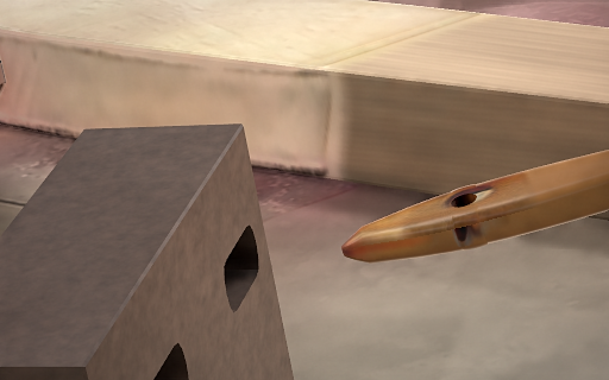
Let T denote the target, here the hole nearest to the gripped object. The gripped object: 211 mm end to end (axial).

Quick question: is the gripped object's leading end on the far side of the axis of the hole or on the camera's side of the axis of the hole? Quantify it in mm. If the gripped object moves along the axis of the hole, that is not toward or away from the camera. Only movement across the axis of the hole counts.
1 mm to the far side

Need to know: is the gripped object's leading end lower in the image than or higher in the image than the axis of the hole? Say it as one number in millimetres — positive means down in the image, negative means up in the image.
-4

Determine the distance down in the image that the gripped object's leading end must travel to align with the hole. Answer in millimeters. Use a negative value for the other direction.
4

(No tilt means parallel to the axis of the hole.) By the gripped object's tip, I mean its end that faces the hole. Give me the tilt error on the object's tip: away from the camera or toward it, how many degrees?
Toward the camera, 9°

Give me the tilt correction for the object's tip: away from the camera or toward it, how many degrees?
Away from the camera, 9°

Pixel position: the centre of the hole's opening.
[241, 268]

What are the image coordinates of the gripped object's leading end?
[342, 251]

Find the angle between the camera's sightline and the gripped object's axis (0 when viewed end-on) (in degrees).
82

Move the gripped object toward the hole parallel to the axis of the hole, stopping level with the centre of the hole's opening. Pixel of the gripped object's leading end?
[243, 252]

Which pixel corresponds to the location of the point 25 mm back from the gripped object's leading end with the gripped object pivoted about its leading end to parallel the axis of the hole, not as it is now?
[441, 249]
